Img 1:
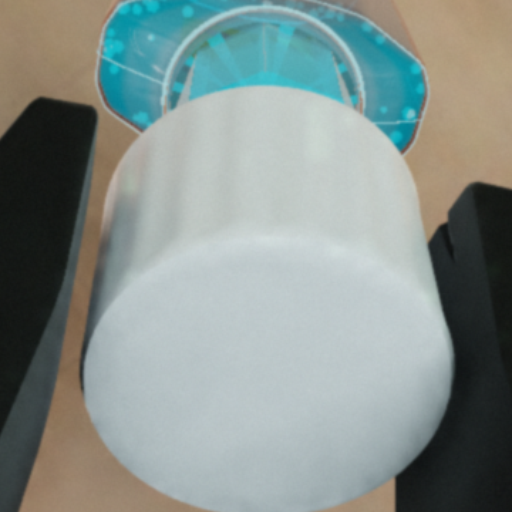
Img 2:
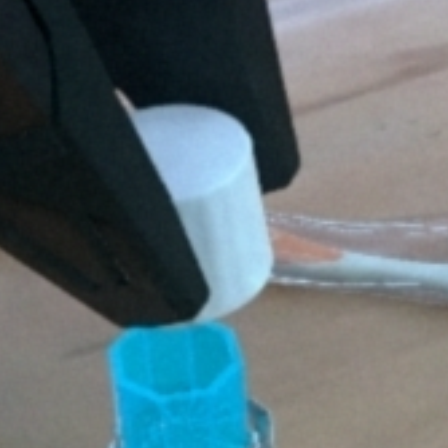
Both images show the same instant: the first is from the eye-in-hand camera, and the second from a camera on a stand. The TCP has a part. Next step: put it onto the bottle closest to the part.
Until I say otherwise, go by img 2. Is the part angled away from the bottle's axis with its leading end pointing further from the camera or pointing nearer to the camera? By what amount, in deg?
1° nearer
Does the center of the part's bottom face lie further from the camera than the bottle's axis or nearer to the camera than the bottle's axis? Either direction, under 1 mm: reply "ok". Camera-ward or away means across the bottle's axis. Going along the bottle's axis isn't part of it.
ok
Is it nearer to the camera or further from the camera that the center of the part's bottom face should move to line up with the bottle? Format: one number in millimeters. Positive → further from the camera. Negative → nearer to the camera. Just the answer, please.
-0.1
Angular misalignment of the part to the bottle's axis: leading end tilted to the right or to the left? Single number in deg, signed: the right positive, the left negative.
5
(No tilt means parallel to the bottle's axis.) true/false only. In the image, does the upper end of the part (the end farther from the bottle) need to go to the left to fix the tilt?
false
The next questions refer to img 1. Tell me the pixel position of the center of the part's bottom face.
(261,227)
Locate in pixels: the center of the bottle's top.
(266,170)
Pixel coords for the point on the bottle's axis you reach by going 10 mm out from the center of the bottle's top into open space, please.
(267,222)
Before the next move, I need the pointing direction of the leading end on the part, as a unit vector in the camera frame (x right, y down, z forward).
[0.01, -0.54, 0.84]
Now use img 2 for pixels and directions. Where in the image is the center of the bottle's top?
(175,356)
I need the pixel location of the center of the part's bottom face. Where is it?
(181,270)
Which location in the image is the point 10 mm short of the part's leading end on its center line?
(169,206)
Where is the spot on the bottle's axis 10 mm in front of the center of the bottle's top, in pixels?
(170,296)
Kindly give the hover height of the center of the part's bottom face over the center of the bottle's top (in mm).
14.0
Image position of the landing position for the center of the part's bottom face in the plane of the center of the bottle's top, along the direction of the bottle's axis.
(188,354)
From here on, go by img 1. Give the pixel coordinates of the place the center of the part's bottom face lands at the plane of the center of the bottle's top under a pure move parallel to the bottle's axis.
(259,152)
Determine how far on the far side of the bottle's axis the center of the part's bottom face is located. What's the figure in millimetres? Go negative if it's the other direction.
-1.6
